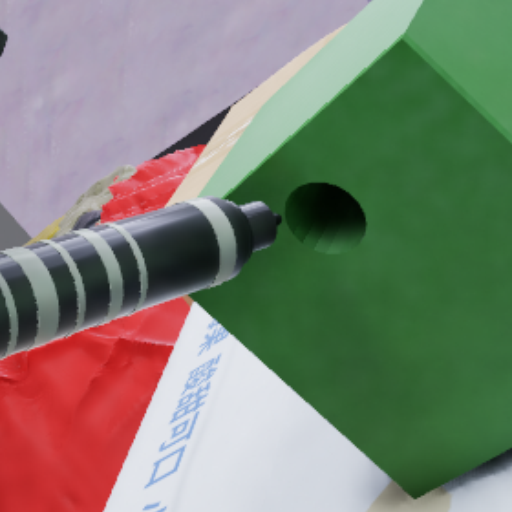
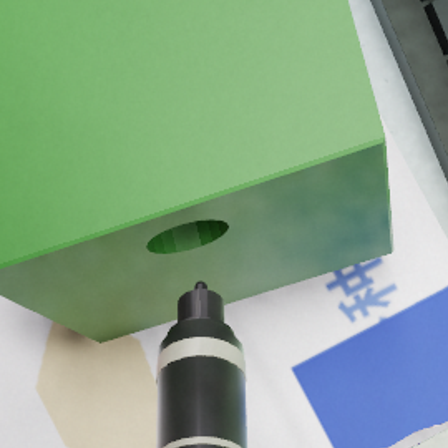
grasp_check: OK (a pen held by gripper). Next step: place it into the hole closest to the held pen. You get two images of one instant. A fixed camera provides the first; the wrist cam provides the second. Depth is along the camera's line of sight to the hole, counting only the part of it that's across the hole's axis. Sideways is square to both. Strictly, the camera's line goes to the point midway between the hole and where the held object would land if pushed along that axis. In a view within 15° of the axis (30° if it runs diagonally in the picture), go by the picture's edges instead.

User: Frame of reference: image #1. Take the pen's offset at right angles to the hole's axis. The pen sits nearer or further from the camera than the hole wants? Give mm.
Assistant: Nearer, 3.0 mm.
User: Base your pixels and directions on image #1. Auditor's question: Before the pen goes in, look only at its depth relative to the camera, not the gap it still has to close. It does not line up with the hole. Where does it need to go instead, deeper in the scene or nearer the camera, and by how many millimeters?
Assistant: Deeper in the scene, 3.0 mm
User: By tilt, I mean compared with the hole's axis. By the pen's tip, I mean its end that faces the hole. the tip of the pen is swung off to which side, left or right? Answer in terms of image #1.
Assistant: right
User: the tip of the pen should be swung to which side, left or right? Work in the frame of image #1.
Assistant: left
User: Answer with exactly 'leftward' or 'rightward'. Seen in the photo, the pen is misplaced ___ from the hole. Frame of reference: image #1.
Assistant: leftward
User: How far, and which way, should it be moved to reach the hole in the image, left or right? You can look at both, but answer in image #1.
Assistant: 6.0 mm right
